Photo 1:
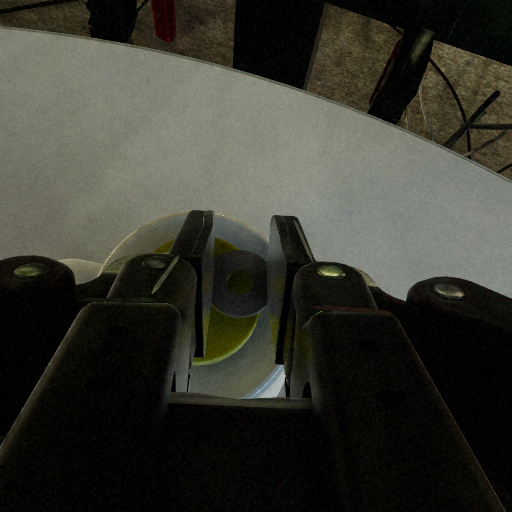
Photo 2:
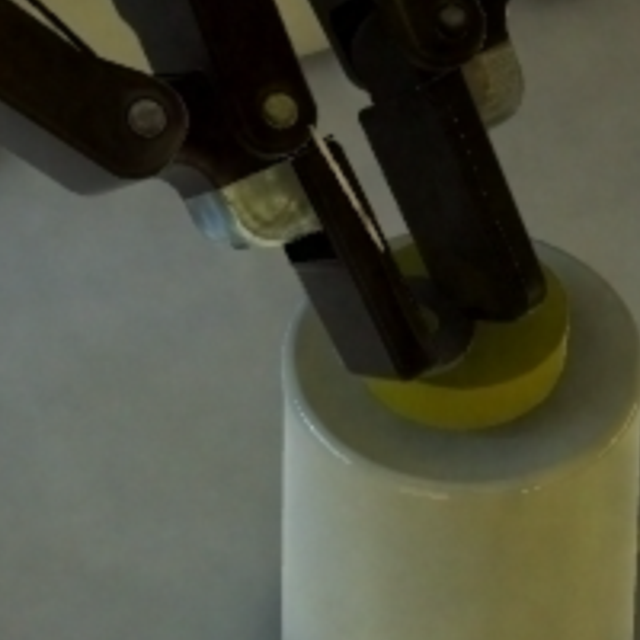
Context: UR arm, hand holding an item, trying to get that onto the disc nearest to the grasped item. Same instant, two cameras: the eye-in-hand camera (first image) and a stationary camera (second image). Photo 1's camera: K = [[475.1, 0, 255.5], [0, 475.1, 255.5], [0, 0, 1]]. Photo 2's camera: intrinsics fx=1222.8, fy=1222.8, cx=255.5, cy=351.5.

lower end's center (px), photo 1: (239, 284)
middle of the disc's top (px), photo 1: (196, 295)
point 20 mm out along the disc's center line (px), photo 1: (192, 275)
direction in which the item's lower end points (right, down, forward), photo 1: [-0.07, 0.43, 0.90]
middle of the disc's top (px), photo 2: (460, 306)
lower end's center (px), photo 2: (415, 329)
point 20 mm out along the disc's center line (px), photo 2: (462, 220)
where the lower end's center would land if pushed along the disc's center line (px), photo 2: (415, 347)
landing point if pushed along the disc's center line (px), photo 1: (238, 288)
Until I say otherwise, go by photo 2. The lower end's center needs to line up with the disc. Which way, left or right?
right
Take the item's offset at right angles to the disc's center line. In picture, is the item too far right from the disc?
No
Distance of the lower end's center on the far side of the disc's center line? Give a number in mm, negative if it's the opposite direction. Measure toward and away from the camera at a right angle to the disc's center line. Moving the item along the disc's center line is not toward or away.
-9
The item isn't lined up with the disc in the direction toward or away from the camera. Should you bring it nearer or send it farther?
Farther
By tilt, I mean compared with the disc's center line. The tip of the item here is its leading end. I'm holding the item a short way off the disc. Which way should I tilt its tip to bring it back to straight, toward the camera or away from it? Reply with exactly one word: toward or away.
toward
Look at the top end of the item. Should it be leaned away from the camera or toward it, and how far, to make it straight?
Away from the camera, 5.6 degrees
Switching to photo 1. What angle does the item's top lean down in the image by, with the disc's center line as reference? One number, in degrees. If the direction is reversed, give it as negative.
-7.1
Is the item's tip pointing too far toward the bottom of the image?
Yes
